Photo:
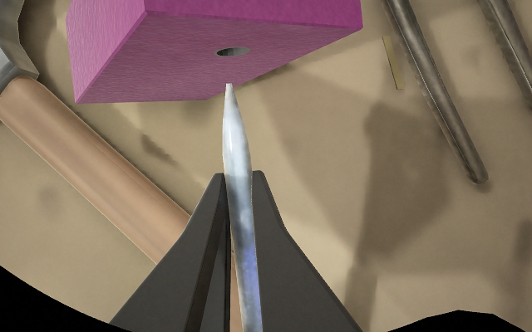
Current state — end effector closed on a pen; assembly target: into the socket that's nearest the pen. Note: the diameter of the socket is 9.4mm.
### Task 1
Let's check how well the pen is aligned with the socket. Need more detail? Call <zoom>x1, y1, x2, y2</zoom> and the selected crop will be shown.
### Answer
<zoom>120, 0, 330, 210</zoom>
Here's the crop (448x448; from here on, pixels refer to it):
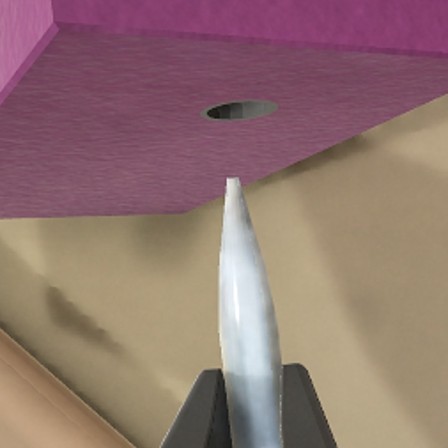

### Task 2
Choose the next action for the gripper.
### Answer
Swing the pen's rear end 16° toward the viewer, pivoting on its leading end. Move the pen 2 mm to the right and 2 mm away from the viewer. Then guide it straight in.
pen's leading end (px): [232, 177]
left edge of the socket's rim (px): [206, 114]
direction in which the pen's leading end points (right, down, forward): [-0.08, -0.96, -0.28]

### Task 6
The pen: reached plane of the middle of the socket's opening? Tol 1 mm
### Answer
no
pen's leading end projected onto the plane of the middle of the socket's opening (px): [224, 108]
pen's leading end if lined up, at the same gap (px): [246, 179]
